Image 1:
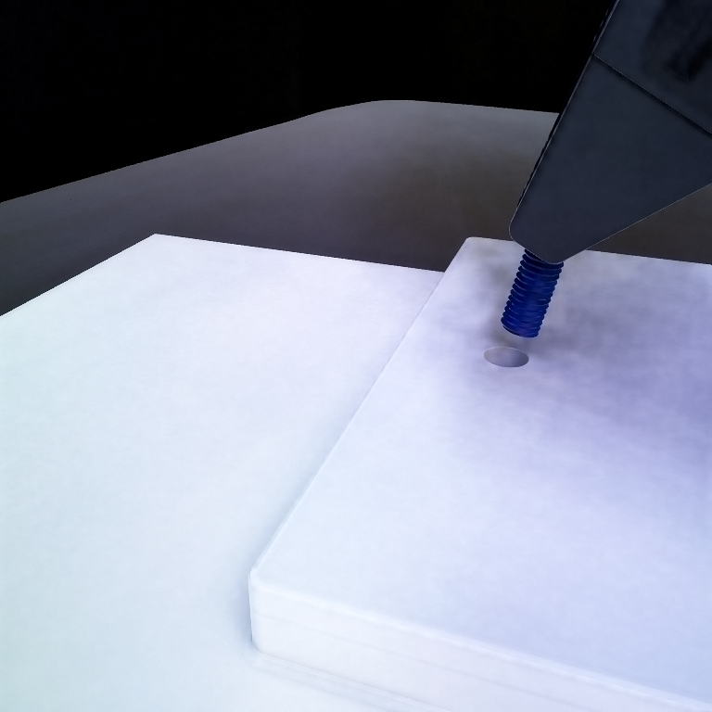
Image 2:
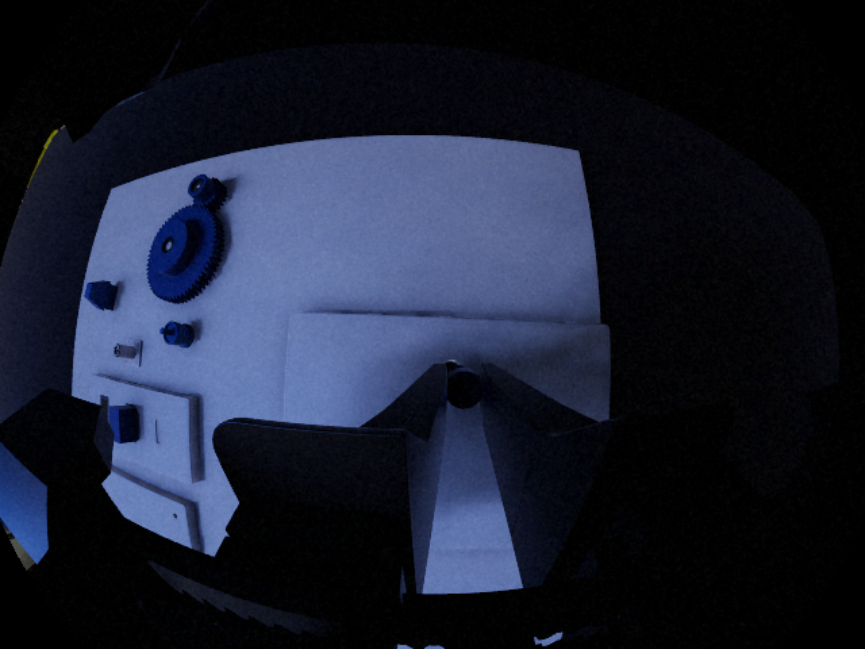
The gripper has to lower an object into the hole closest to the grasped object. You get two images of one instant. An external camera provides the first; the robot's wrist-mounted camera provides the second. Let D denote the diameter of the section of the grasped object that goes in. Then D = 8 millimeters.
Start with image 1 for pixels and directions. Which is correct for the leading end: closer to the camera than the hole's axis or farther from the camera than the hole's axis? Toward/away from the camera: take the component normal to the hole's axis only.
farther
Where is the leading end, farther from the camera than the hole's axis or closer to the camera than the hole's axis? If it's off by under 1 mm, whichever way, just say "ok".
farther
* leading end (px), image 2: [457, 374]
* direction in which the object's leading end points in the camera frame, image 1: [-0.19, 0.84, 0.50]
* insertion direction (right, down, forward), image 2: [0.01, 0.16, 0.99]
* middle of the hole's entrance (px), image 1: [506, 356]
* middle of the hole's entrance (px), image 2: [451, 370]
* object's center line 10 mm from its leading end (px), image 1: [534, 284]
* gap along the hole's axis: 5.7 mm
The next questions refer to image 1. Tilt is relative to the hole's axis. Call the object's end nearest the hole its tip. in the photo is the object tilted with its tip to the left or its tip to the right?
left
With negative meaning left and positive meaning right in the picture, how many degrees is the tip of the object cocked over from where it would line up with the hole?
-11°
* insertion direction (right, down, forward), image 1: [-0.01, 0.88, 0.47]
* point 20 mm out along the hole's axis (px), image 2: [454, 369]
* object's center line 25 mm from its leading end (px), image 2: [463, 388]
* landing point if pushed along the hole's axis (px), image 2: [457, 374]
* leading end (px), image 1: [519, 327]
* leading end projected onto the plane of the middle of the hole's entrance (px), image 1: [515, 352]
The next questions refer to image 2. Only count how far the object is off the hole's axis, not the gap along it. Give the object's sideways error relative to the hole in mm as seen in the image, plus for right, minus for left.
+2.3 mm
